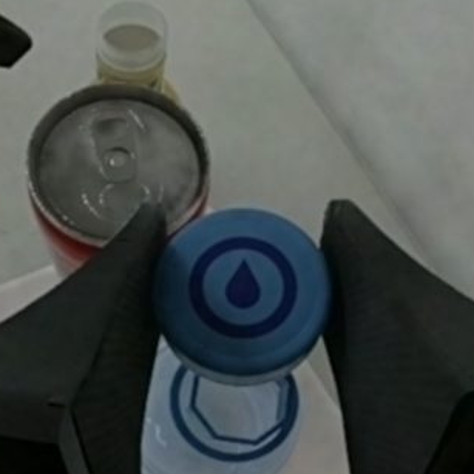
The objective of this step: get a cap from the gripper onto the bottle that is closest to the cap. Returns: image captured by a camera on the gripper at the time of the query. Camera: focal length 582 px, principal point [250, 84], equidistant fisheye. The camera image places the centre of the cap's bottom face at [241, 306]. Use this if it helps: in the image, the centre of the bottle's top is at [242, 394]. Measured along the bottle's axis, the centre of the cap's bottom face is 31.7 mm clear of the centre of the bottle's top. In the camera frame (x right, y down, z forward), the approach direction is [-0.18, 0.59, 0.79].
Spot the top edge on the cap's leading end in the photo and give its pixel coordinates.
[241, 230]
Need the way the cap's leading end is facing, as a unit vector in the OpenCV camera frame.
[-0.04, 0.59, 0.80]
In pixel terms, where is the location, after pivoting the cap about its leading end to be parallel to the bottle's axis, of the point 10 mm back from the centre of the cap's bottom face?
[250, 291]
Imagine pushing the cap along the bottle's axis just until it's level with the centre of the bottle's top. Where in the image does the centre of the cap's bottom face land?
[219, 339]
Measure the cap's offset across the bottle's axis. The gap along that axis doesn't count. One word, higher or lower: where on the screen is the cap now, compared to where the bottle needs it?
higher
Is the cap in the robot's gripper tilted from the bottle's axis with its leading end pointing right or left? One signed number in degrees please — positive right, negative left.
8
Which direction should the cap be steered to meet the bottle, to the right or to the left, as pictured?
It should be steered to the right.
